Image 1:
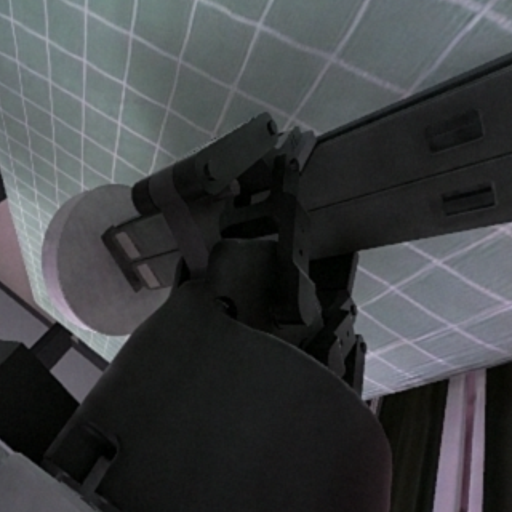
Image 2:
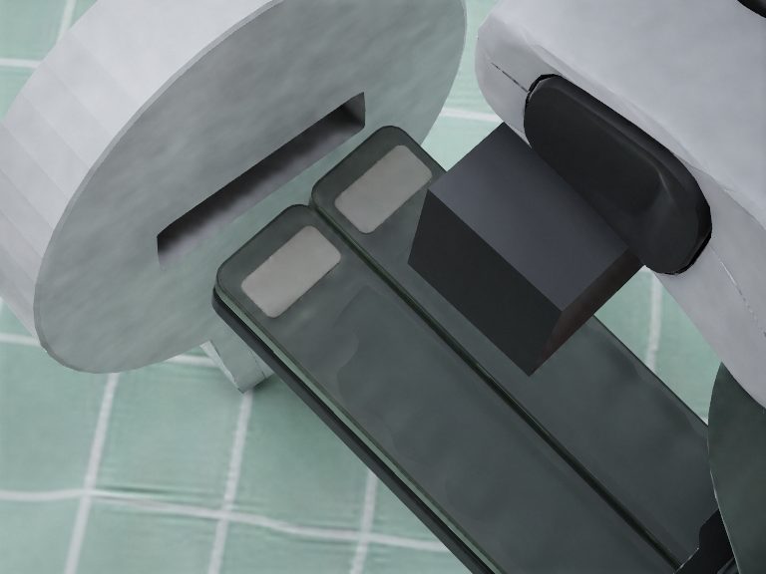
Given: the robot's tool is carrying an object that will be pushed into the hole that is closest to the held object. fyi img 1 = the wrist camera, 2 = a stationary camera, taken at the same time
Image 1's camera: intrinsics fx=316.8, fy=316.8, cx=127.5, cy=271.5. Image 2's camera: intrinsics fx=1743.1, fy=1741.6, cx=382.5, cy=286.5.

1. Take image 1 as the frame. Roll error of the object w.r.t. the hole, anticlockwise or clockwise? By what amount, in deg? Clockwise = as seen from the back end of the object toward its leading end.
Clockwise, 1 degree
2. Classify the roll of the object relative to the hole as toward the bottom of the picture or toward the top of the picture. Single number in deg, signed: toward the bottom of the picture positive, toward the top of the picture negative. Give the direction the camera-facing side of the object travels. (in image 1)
-1
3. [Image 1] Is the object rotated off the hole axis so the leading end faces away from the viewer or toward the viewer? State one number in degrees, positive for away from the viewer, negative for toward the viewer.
-5
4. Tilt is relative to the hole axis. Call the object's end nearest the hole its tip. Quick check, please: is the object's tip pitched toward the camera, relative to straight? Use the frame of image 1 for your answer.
Yes
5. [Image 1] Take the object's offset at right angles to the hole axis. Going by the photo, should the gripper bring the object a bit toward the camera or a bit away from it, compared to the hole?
A bit away from the camera, 0.6 mm.
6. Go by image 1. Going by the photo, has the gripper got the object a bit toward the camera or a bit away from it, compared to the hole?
A bit toward the camera, 0.6 mm.
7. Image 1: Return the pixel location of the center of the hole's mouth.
(125, 260)
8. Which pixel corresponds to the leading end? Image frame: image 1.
(132, 258)
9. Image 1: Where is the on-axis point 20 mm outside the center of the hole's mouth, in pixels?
(140, 260)
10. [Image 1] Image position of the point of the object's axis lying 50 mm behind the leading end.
(181, 243)
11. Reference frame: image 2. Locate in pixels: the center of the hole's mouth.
(264, 179)
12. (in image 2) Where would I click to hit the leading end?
(297, 205)
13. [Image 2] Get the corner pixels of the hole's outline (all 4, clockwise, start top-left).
(154, 235), (366, 87), (365, 127), (161, 271)
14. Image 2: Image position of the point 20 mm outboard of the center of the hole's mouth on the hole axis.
(318, 236)
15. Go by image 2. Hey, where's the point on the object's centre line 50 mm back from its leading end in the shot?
(449, 356)
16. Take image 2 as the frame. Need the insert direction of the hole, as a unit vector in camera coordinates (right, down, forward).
[-0.65, -0.68, 0.34]
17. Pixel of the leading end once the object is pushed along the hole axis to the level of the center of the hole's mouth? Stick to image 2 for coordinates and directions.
(269, 176)
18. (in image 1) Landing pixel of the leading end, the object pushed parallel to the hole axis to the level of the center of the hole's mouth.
(124, 258)
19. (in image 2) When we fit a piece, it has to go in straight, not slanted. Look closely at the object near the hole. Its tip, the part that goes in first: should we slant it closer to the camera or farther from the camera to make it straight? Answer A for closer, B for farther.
B
